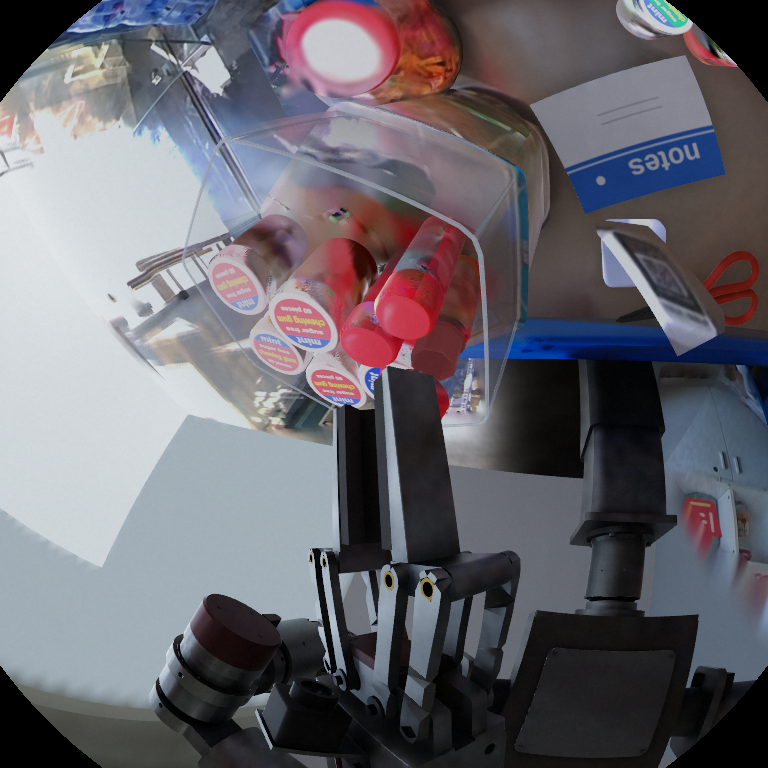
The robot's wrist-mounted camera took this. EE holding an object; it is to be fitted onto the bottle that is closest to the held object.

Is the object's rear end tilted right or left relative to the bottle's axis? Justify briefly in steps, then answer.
Leading end at (420, 393)
10 mm back along its center line: (410, 407)
If it were straight, that would be at (414, 411)
The difference has a component of 4.4 px left
At about 2.24 px/mm, that's 4.4 / 2.24 = 2.0 mm
Its rear end leans asin(2.0 / 10) = 12° that way, so its leading end points right
Answer: Left
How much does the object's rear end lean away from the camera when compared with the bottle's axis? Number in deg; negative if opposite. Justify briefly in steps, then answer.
Leading end at (420, 393)
10 mm back along its center line: (410, 407)
If it were straight, that would be at (414, 411)
The difference has a component of 1.3 px toward the camera
At about 1.18 px/mm, that's 1.3 / 1.18 = 1.1 mm
Its rear end leans asin(1.1 / 10) = 6° that way, so its leading end points away from the camera
Answer: -6
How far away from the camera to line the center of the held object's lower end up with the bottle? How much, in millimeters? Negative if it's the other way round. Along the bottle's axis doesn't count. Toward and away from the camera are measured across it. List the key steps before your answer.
Leading end at (420, 393), bottle at (432, 364)
Gap along the axis ≈ 17.1 mm
Pushed straight on, it lands at (429, 366)
Its miss has a component of 2.8 px away from the camera
Scale that way ≈ 1.3 px/mm
Offset = 2.8 / 1.3 = 2.2 mm
Answer: -2.2
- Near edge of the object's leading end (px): (428, 373)
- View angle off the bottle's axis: 50 degrees
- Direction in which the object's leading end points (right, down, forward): [0.50, -0.61, 0.61]
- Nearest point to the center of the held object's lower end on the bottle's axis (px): (423, 391)
